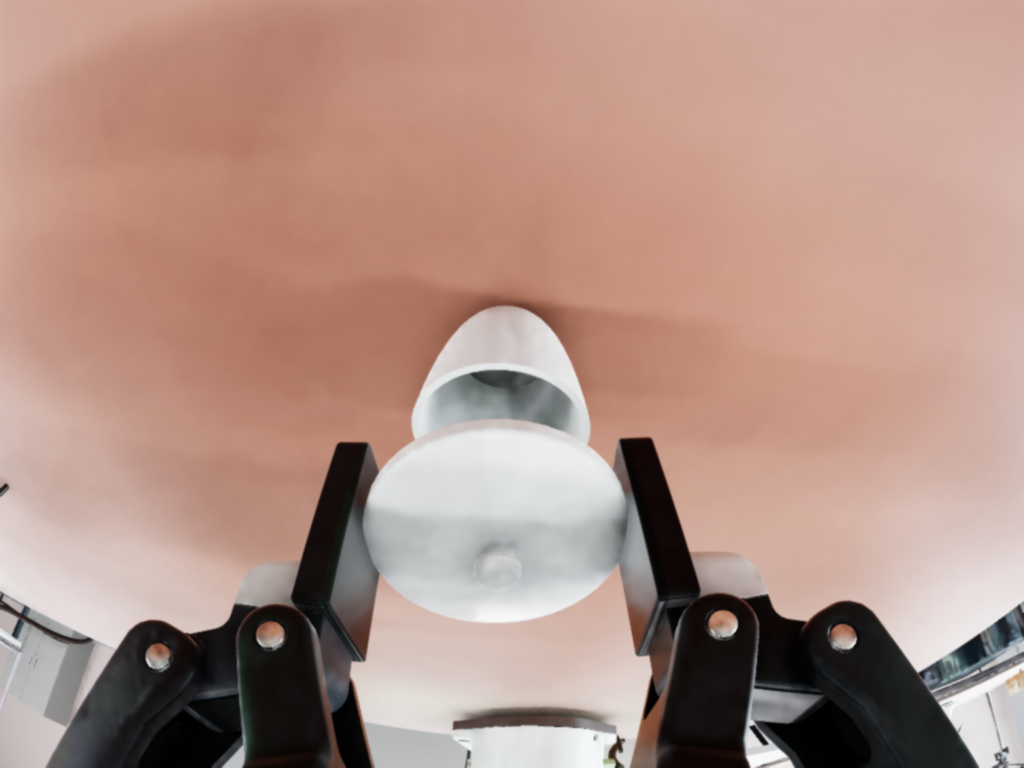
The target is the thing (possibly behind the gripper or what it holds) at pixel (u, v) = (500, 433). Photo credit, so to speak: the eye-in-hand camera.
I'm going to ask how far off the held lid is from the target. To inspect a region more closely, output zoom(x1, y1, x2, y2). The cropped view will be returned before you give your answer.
zoom(240, 170, 750, 680)
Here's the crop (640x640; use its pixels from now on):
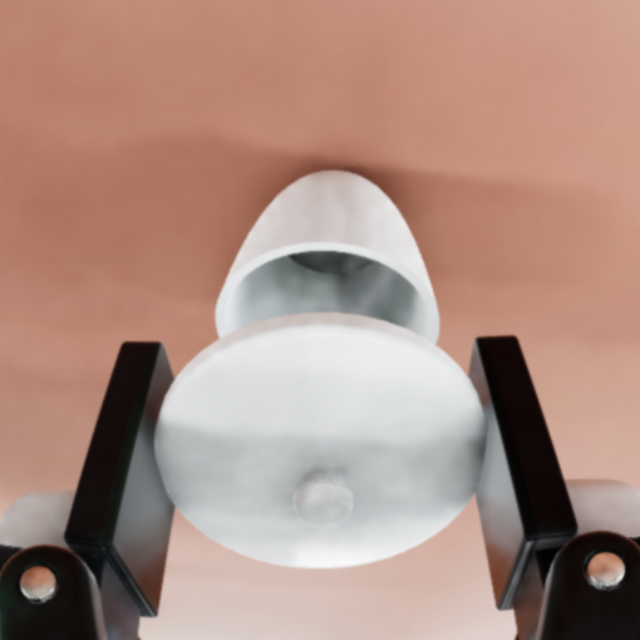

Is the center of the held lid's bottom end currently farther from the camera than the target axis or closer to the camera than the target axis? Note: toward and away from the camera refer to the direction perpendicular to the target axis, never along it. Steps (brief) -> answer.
Leading end at [321, 450], target at [327, 330]
Gap along the axis ≈ 29.4 mm
Pushed straight on, it lands at [329, 317]
Its miss has a component of 13.5 px closer to the camera
Scale that way ≈ 3.68 px/mm
Offset = 13.5 / 3.68 = 3.7 mm
Answer: closer

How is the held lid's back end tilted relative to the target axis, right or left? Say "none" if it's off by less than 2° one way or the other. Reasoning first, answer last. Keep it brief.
Leading end at [321, 450]
10 mm back along its center line: [323, 497]
If it were straight, that would be at [318, 507]
The difference has a component of 4.1 px right
At about 6.92 px/mm, that's 4.1 / 6.92 = 0.6 mm
Its back end leans asin(0.6 / 10) = 3° that way, so its leading end points left
Answer: right

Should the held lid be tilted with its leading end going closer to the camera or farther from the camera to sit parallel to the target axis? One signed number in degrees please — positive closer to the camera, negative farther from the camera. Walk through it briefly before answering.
If it were straight, the held lid would be seen about 58° from end-on
It's seen about 43° from end-on
Its back end leans 58 - 43 = 15° closer to the camera, so its leading end points farther from the camera
Answer: 15

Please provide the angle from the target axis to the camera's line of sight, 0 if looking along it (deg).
47°

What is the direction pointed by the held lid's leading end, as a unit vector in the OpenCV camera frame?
[-0.04, -0.45, 0.89]

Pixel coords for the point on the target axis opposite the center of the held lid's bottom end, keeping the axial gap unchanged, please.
[319, 462]
